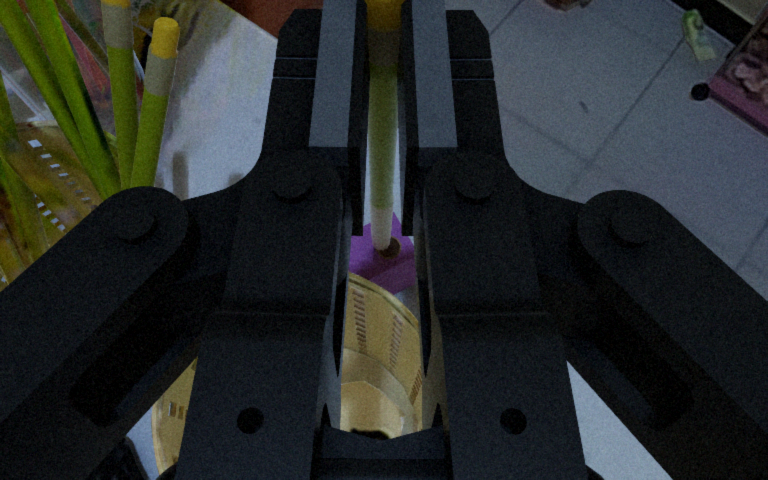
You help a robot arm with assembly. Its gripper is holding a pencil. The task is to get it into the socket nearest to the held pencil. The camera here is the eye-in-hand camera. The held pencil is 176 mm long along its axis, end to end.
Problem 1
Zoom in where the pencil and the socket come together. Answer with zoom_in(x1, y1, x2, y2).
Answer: zoom_in(330, 180, 430, 280)
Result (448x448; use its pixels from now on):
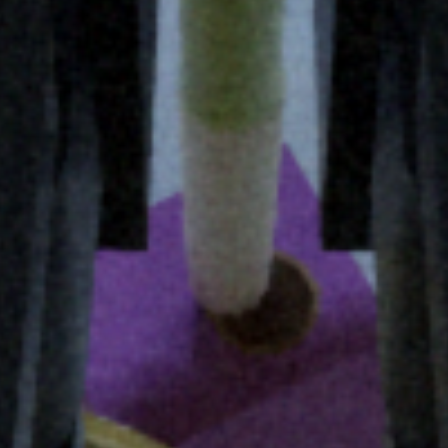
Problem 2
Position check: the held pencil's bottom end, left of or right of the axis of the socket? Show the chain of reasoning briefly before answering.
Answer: Bottom at (228, 279), socket at (263, 301)
Gap along the axis ≈ 4.6 mm
Pushed straight in, it lands at (228, 298)
Its miss has a component of 35.2 px left
Scale that way ≈ 10.91 px/mm
Offset = 35.2 / 10.91 = 3.2 mm
So: Left
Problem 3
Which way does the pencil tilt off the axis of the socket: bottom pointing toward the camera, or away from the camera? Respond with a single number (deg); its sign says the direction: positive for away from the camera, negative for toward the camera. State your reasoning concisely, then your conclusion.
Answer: If it were straight, the pencil would be seen about 22° from end-on
It's seen about 13° from end-on
Its upper end leans 22 - 13 = 9° toward the camera, so its bottom points away from the camera
So: 9
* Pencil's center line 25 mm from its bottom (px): (229, 212)
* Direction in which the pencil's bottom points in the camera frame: [-0.01, 0.22, 0.98]
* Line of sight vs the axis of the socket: 22°
